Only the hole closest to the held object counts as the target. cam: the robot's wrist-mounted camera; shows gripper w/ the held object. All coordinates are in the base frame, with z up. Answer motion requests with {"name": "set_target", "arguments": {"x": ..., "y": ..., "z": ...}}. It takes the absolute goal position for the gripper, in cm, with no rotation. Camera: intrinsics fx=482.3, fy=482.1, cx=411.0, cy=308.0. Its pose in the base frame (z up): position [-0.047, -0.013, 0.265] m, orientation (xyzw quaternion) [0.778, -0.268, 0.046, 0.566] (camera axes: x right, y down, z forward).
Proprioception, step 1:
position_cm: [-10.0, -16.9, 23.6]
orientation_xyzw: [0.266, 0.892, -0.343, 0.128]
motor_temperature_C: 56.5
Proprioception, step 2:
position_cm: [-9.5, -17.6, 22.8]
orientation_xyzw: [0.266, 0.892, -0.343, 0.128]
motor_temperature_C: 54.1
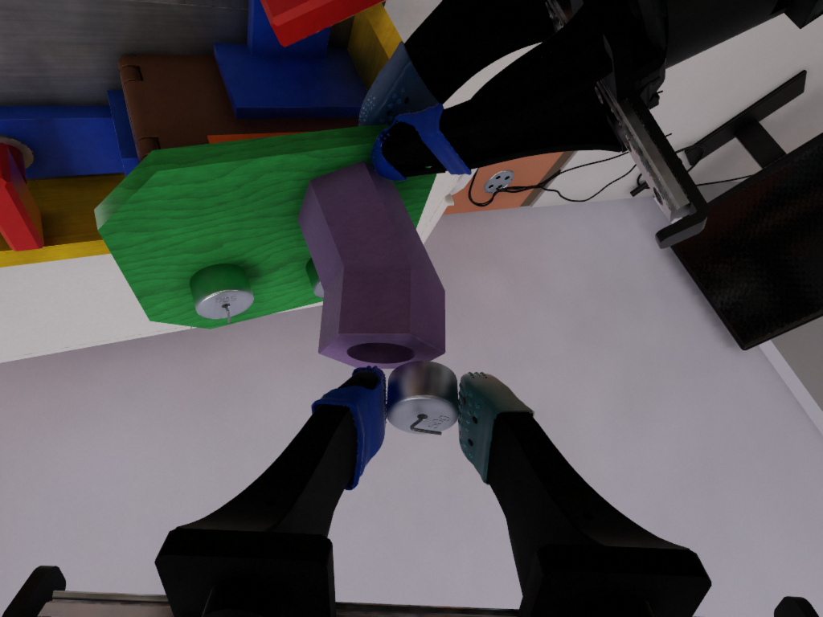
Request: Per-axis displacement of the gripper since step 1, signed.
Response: [0.5, -0.7, -0.8]
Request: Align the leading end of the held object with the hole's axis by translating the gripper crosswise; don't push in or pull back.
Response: {"name": "set_target", "arguments": {"x": -10.9, "y": -17.2, "z": 22.2}}
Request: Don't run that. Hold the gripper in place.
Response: {"name": "set_target", "arguments": {"x": -9.5, "y": -17.6, "z": 22.8}}
